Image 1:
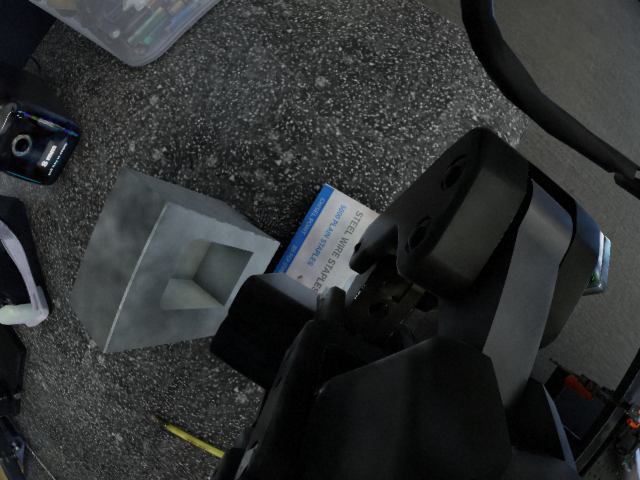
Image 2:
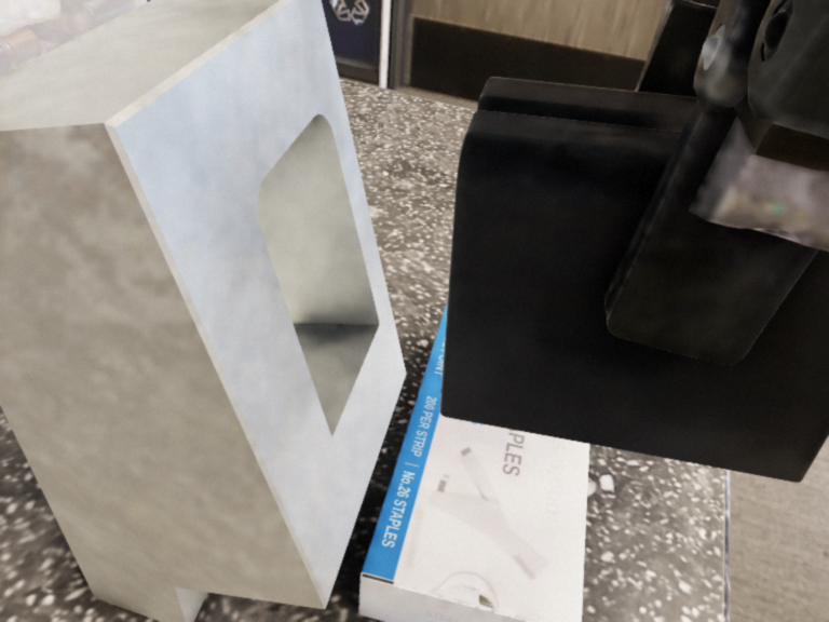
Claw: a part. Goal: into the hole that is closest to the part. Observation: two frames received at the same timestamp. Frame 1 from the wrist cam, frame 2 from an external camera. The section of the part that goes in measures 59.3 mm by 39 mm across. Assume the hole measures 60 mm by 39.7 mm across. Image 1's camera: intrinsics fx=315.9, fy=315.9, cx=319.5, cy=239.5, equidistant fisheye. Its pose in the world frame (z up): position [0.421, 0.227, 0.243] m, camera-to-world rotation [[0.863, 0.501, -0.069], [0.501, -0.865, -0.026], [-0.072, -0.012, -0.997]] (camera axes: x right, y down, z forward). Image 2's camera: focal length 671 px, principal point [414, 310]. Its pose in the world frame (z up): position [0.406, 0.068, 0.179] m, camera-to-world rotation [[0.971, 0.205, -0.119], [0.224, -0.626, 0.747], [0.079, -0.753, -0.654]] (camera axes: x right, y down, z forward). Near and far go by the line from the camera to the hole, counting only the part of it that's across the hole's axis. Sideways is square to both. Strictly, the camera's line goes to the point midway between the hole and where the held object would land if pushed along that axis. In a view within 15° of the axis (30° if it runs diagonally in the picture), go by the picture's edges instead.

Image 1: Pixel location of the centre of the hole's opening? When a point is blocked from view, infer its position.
[209, 277]
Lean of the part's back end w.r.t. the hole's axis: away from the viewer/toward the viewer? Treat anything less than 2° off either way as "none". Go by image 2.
away
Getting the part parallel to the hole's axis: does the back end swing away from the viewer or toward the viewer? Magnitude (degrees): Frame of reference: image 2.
6° toward
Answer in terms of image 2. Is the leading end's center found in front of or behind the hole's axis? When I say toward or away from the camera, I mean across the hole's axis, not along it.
in front
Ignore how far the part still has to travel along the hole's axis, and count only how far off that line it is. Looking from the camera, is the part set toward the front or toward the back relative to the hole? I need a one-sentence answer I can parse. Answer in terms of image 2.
It is set toward the front.
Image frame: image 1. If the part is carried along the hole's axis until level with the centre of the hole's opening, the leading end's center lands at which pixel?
[205, 274]
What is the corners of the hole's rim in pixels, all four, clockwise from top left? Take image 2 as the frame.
[325, 103], [380, 324], [332, 437], [248, 193]
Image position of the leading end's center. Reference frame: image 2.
[461, 245]
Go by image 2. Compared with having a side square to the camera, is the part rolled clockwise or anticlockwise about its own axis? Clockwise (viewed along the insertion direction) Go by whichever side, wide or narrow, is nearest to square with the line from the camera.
anticlockwise
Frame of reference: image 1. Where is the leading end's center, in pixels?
[247, 307]
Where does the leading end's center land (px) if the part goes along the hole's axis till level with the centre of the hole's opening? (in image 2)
[326, 247]
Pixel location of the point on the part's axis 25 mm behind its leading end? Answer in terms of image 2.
[588, 263]
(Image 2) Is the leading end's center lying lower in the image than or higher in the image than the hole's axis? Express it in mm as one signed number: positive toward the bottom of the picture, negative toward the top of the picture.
-6
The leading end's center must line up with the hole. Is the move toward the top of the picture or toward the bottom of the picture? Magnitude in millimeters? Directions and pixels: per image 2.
6 mm down
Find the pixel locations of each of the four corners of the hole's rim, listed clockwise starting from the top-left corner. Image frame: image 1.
[191, 236], [254, 252], [224, 306], [155, 310]
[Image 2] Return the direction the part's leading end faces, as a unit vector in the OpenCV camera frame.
[-0.98, -0.15, 0.16]
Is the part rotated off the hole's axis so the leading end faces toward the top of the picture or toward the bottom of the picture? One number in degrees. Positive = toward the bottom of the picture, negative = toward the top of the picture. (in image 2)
-9
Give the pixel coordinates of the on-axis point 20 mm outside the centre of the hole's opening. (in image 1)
[236, 299]
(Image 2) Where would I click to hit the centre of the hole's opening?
[329, 273]
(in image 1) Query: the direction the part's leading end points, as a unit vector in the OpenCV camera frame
[-0.86, -0.50, 0.14]
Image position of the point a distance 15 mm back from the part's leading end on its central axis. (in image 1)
[273, 324]
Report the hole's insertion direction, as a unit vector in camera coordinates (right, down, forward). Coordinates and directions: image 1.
[-0.82, -0.48, 0.31]
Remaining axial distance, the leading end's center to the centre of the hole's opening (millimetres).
29 mm
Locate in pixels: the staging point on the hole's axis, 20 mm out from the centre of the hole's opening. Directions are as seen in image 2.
[418, 273]
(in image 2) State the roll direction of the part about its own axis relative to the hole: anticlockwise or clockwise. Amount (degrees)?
2° clockwise
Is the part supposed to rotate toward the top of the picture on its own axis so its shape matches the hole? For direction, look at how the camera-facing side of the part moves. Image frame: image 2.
no
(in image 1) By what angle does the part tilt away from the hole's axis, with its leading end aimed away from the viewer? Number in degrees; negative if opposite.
-10
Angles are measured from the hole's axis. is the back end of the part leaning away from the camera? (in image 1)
yes
